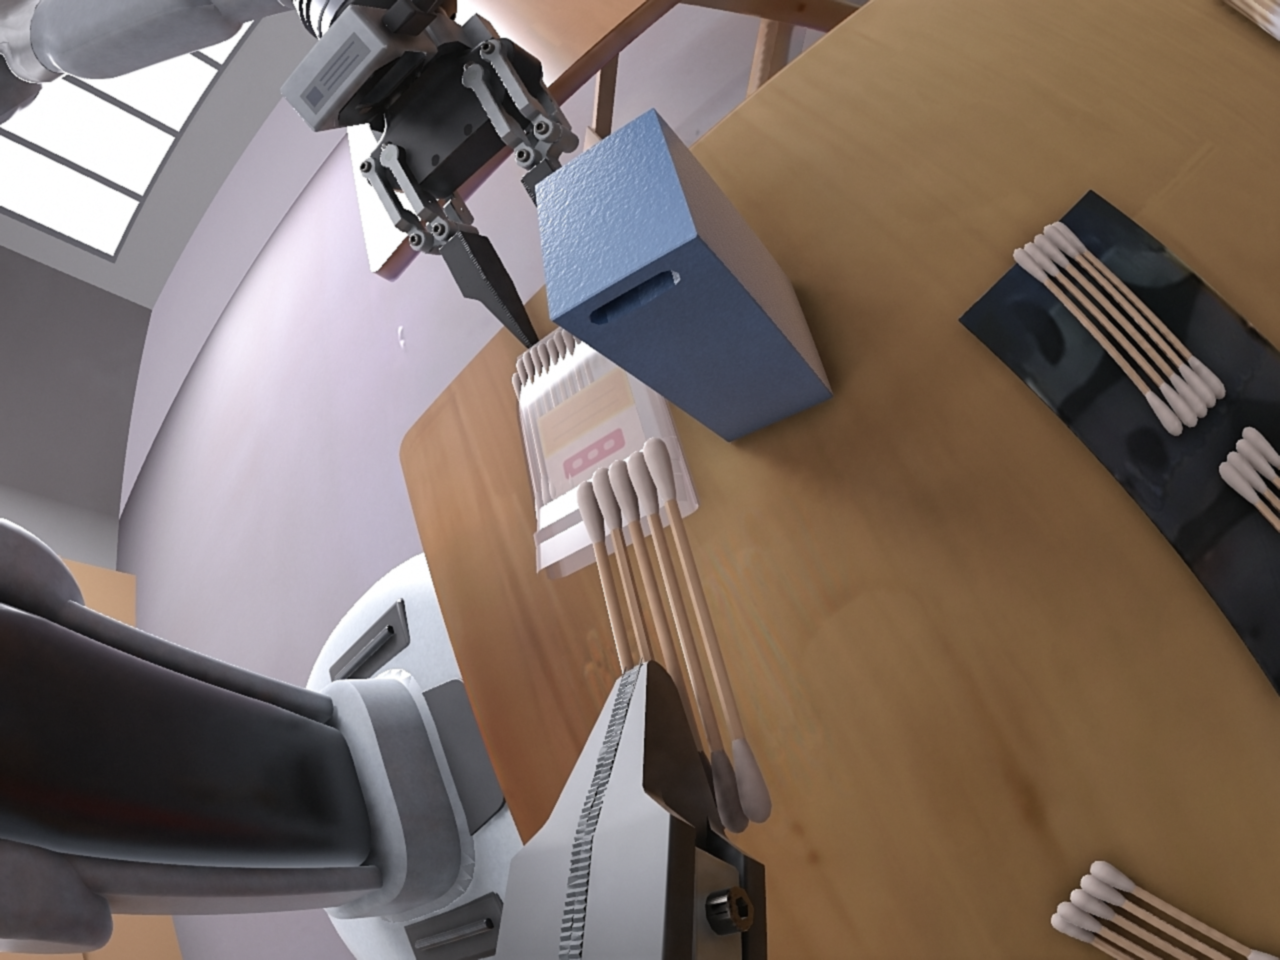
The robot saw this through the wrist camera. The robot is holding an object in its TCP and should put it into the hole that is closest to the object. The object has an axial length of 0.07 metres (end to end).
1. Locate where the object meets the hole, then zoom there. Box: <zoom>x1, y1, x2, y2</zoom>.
<zoom>80, 50, 860, 830</zoom>
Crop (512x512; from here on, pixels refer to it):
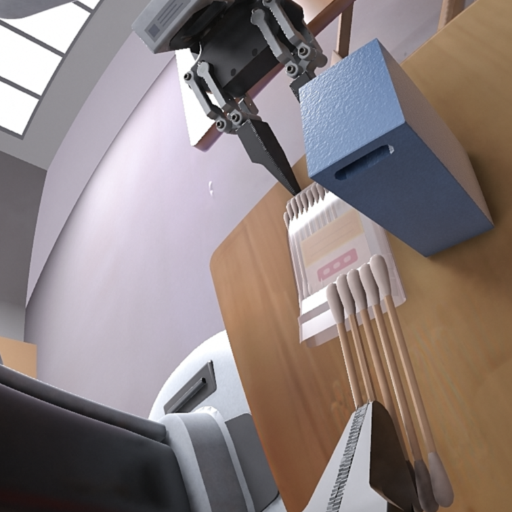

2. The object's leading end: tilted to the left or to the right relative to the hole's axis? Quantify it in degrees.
4° left

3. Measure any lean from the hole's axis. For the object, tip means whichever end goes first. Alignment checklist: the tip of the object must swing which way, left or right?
right

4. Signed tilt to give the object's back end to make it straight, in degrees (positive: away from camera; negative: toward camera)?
+5°

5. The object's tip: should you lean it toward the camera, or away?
toward

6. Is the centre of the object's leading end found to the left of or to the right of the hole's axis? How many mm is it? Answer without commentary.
9.0 mm left

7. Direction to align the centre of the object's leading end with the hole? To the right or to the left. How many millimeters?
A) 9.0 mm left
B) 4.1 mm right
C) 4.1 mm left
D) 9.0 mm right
D

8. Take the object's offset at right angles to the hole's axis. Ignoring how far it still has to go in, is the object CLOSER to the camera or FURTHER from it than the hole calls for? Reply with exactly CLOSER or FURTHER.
FURTHER

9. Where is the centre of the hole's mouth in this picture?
(364, 163)

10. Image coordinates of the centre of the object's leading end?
(353, 268)

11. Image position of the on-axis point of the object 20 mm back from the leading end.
(369, 330)

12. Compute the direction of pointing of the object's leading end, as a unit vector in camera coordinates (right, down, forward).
[-0.23, -0.84, 0.48]

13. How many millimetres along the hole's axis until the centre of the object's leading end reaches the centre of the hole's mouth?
32.0 mm

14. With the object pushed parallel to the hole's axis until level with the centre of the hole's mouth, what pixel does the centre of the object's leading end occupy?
(338, 181)
